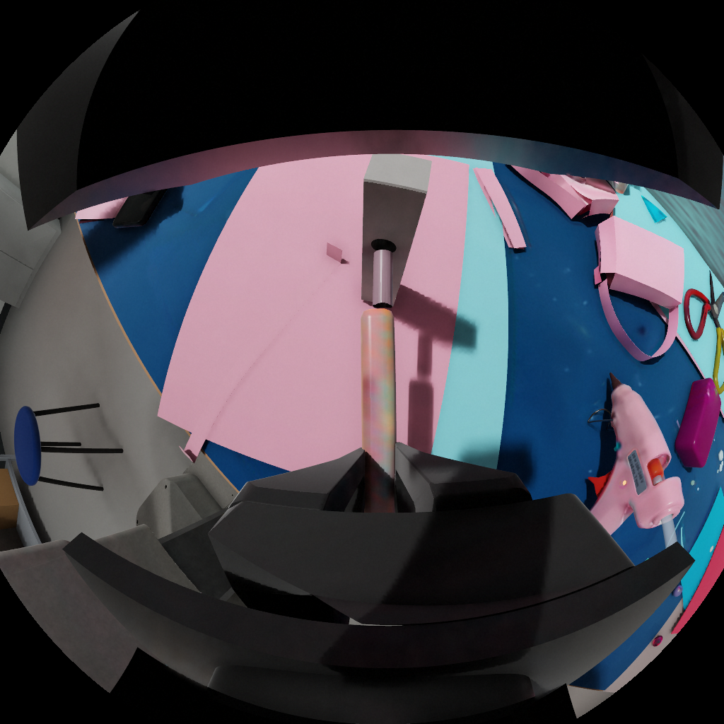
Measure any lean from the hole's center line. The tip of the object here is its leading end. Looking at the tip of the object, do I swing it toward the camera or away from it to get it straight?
Away

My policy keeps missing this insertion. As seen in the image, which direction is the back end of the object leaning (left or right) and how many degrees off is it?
Right, 13 degrees

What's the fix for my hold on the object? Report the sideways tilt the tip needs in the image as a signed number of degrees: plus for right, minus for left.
13°
